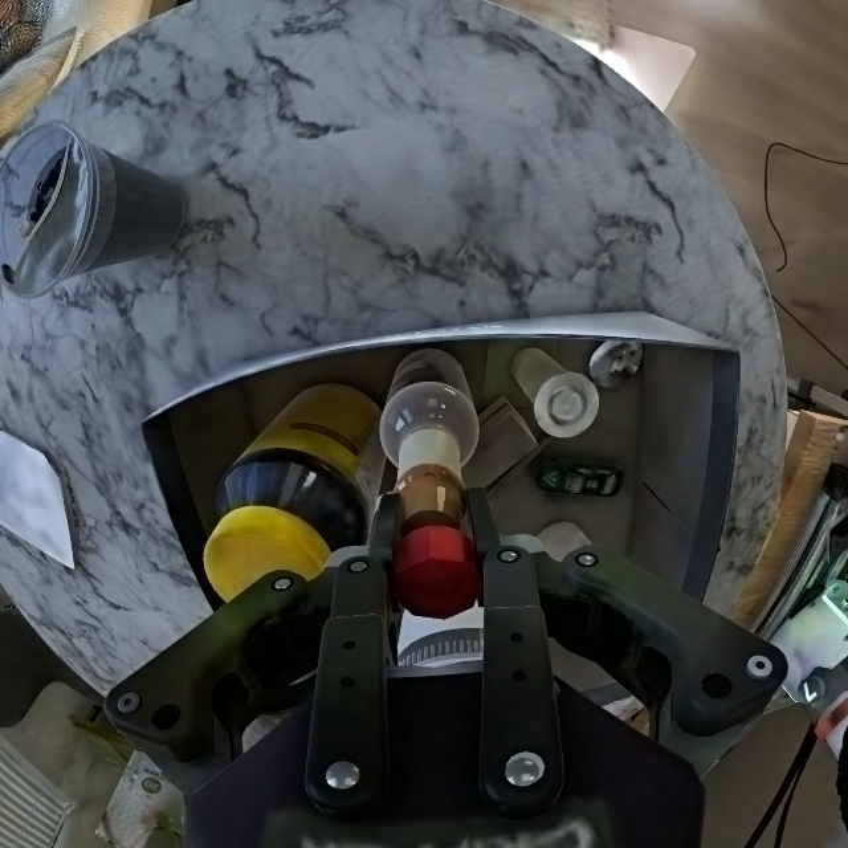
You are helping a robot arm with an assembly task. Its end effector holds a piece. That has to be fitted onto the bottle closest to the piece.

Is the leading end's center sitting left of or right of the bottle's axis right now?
Right
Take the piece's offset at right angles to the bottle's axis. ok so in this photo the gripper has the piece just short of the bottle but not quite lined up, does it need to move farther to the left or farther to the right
farther to the left
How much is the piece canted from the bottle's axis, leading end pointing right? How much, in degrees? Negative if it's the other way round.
0
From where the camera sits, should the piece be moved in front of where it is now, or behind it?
in front
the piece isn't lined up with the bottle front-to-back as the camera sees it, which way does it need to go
forward, toward the camera
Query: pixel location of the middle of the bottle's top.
(429, 534)
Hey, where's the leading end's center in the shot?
(436, 557)
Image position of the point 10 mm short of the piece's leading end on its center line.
(436, 580)
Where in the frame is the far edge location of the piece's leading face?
(436, 586)
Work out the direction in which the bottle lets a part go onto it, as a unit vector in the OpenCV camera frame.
[0.01, -0.36, 0.93]
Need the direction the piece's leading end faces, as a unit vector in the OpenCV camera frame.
[0.01, -0.37, 0.93]
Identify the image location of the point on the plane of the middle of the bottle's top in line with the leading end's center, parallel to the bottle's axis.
(435, 541)
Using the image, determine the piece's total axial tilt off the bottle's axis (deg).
1 degree
